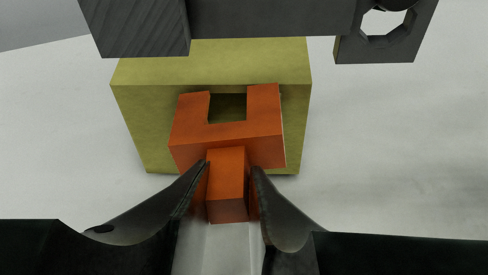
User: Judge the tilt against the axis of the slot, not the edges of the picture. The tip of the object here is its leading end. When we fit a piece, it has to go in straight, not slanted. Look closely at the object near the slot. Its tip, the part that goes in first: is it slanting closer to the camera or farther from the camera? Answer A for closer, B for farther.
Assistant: B
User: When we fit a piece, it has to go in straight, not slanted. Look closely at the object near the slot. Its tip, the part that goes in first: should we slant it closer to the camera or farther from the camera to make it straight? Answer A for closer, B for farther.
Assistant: A
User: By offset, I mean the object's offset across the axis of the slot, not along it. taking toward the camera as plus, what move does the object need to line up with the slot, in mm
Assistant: -9.9 mm
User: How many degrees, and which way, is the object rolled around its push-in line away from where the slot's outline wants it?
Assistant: 7° counterclockwise.
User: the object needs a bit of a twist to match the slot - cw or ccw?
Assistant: cw
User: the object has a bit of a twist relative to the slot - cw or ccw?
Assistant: ccw
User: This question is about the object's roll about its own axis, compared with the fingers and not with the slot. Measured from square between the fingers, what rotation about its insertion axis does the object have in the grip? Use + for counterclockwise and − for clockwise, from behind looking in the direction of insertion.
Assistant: 10°
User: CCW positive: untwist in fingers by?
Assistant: -10°
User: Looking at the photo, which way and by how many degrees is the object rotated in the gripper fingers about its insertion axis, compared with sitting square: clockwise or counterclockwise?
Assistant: counterclockwise, 10°
